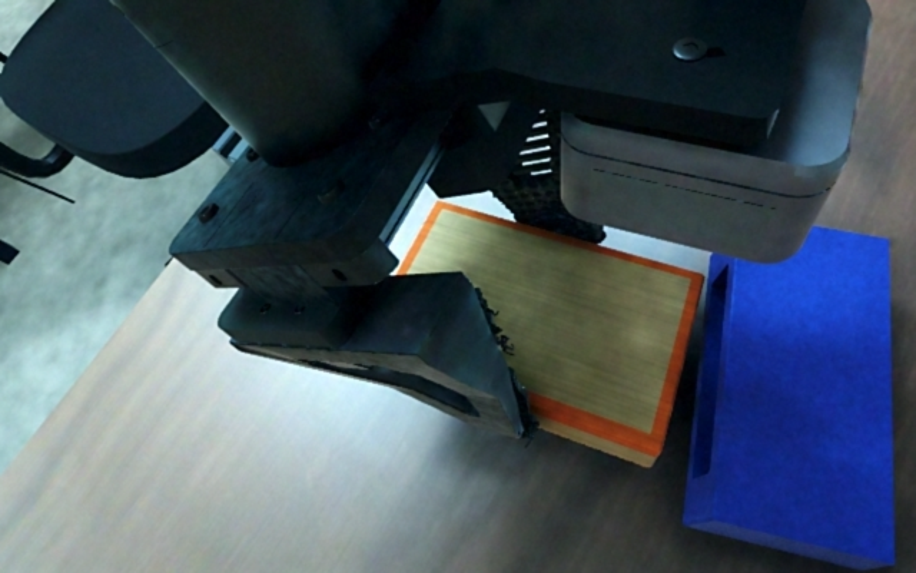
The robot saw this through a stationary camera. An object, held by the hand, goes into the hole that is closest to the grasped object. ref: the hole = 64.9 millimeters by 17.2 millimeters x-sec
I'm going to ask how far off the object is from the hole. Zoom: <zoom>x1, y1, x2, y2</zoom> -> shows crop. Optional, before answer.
<zoom>400, 133, 840, 573</zoom>
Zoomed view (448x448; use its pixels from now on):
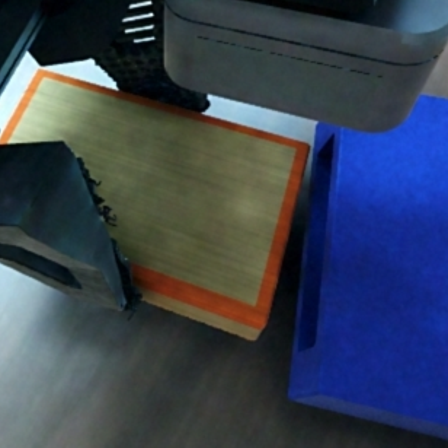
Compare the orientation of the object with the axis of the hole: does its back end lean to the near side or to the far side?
Far side
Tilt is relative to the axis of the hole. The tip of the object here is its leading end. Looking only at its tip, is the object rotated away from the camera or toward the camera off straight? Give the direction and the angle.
Toward the camera, 7°
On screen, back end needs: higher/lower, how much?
Lower, 6°
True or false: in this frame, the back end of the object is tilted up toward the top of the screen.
True
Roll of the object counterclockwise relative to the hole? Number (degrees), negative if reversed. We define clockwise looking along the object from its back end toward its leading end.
+10
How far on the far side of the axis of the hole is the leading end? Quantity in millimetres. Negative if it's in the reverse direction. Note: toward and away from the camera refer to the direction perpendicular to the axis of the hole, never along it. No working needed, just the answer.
+2
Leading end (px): (285, 238)
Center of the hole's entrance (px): (316, 239)
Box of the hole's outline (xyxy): [297, 131, 334, 353]
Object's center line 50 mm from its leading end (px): (128, 188)
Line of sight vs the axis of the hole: 76 degrees
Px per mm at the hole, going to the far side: 0.9
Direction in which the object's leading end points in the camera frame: [0.92, 0.29, -0.26]
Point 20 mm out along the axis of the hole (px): (248, 225)
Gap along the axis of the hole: 8 mm
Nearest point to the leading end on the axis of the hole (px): (287, 233)
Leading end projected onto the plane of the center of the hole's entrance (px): (313, 244)
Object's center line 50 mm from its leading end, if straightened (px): (123, 203)
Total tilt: 9 degrees
